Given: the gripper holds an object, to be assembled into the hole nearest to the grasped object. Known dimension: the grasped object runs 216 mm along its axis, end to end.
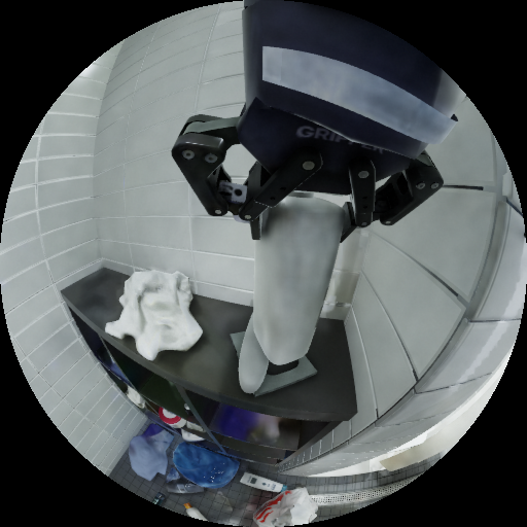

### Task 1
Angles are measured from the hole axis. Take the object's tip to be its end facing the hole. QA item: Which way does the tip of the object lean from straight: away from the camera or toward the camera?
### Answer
The tip leans 6° away from the camera.
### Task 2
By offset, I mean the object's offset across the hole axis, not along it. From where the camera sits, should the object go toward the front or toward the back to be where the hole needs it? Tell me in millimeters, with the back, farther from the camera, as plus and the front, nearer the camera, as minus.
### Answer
+8.3 mm
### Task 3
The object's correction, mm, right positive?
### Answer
-6.5 mm
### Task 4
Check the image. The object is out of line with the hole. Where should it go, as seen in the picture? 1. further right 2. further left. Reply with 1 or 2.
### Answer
2
